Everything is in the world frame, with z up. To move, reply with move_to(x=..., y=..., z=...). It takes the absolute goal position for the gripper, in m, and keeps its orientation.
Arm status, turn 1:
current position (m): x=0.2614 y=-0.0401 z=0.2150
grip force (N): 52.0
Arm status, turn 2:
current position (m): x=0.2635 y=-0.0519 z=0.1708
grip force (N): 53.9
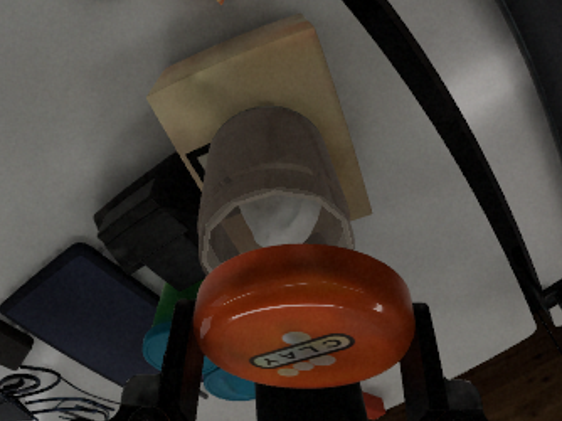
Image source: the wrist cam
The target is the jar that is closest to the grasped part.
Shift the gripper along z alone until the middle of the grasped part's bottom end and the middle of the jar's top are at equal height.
move_to(x=0.2635, y=-0.0519, z=0.1302)
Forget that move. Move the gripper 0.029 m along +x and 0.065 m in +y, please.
move_to(x=0.2925, y=0.0131, z=0.1708)
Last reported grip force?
53.9 N
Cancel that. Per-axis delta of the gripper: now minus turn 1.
x=0.0021 y=-0.0118 z=-0.0442
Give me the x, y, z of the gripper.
x=0.2635 y=-0.0519 z=0.1708
